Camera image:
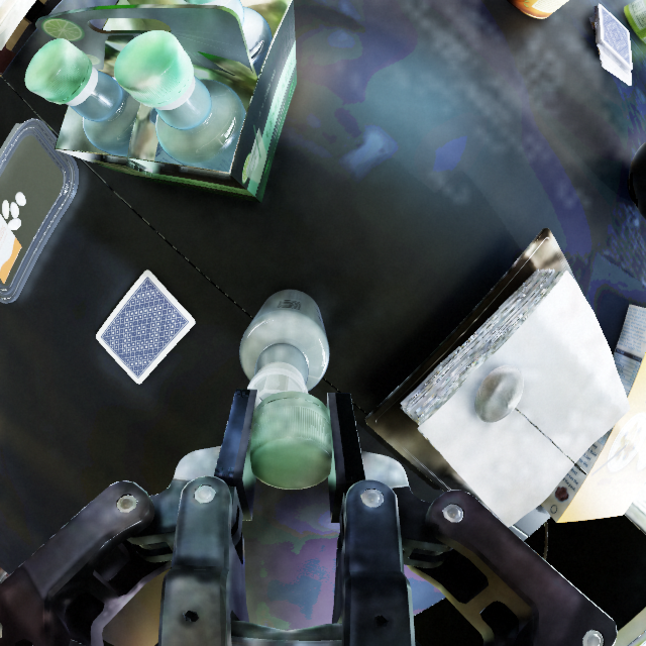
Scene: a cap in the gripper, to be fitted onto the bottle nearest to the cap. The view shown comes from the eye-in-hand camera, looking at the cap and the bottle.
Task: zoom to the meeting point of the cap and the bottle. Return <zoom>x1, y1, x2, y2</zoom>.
<zoom>190, 340, 360, 510</zoom>
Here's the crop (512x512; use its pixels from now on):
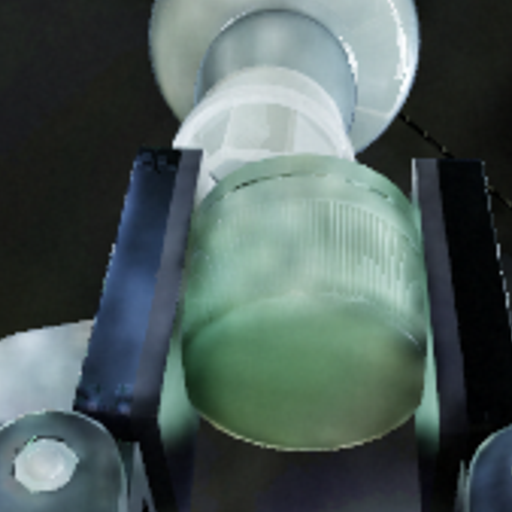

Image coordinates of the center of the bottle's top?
(254, 225)

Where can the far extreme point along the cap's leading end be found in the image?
(296, 315)

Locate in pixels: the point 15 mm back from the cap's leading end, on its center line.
(304, 343)

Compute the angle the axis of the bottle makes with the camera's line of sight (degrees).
29

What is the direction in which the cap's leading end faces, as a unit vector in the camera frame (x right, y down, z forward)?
[-0.06, -0.45, 0.89]

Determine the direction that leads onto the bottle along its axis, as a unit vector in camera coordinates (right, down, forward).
[-0.06, -0.22, 0.97]

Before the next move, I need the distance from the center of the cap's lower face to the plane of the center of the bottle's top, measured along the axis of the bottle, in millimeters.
5.6

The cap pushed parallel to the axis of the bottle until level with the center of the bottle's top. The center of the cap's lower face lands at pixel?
(307, 216)

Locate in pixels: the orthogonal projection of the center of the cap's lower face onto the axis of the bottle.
(250, 249)

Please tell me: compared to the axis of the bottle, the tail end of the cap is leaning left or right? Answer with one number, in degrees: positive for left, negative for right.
-2

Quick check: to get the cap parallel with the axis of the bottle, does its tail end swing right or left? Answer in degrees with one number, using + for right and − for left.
-2

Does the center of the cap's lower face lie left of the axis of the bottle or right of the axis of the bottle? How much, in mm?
6.0 mm right

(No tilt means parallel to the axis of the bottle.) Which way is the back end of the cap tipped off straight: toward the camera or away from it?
The back end is tipped away from the camera.

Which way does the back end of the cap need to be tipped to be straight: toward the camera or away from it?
The back end needs to be tipped toward the camera.

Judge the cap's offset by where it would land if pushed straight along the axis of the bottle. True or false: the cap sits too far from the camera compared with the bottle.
False

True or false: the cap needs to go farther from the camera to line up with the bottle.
True

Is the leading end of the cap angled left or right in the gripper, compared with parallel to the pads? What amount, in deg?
1° left

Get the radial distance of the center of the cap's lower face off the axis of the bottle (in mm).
6.3
